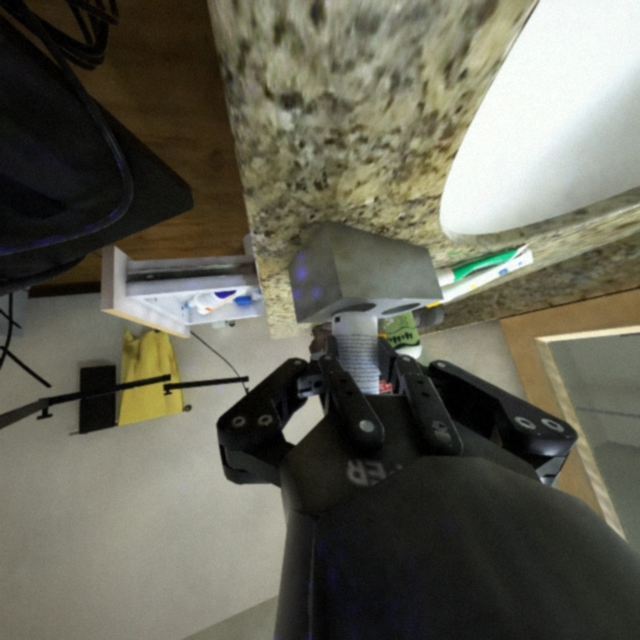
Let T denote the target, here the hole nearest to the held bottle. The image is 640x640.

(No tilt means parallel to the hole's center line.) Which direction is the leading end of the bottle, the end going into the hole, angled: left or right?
right

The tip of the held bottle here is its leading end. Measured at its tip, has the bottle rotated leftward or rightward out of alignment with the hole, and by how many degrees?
Rightward, 12°
